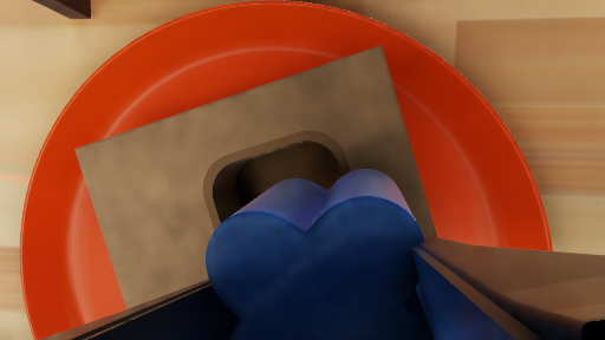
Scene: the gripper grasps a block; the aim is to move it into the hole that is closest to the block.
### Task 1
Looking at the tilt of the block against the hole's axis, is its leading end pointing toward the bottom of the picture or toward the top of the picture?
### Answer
Up

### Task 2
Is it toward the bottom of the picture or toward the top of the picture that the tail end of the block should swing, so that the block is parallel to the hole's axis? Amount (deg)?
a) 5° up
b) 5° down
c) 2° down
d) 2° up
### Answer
d

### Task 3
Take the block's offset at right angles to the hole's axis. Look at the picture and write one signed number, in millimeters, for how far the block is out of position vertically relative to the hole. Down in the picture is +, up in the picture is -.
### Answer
+5.3 mm

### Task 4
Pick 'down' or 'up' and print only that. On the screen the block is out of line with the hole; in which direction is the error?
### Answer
down

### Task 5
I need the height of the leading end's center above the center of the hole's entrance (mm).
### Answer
5.4

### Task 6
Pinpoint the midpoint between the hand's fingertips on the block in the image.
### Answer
(324, 267)

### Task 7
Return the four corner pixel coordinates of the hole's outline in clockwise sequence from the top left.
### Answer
(204, 170), (329, 132), (368, 263), (242, 294)

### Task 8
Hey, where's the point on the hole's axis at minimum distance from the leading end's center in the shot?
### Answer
(280, 219)

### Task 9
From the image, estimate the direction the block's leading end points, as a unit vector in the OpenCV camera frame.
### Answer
[0.15, -0.11, 0.98]

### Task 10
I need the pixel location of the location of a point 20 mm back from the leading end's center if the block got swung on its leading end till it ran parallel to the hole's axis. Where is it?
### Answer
(329, 266)

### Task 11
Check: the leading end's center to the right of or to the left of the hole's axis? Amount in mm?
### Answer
14.4 mm right

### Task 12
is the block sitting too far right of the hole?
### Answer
yes

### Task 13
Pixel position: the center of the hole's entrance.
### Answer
(284, 215)

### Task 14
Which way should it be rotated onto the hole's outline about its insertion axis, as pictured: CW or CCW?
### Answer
CCW

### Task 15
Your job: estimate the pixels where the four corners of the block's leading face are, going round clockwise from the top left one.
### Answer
(257, 182), (397, 163), (415, 302), (278, 312)

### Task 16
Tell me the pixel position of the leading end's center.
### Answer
(335, 241)

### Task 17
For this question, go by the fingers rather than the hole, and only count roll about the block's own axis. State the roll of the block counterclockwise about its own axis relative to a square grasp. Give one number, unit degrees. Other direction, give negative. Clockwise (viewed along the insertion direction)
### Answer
-6
